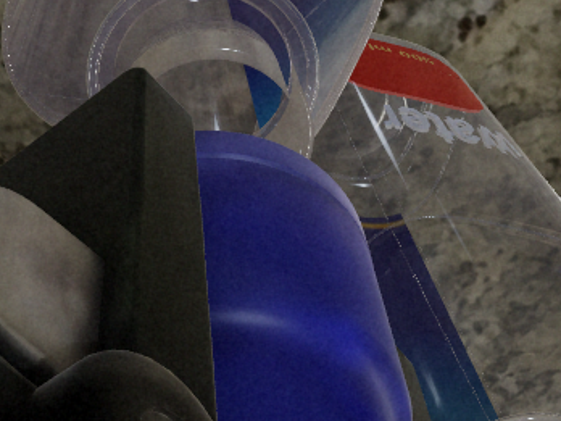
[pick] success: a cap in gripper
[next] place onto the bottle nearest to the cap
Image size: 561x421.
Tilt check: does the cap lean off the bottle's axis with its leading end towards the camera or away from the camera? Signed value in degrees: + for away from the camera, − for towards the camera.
-3.5
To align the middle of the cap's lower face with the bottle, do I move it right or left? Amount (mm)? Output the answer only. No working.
right, 2 mm
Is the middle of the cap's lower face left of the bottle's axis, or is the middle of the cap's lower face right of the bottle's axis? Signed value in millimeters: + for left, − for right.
2
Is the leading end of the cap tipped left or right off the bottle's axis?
right
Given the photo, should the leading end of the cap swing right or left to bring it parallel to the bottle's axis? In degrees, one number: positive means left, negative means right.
1.7
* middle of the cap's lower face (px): (205, 268)
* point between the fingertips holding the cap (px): (198, 267)
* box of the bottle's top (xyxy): [109, 44, 313, 229]
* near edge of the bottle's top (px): (200, 44)
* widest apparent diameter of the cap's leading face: 320 px
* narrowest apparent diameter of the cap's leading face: 259 px
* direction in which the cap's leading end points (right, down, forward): [0.00, -0.43, 0.90]
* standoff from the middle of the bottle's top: 27 mm
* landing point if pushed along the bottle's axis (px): (193, 139)
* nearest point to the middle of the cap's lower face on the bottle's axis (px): (229, 269)
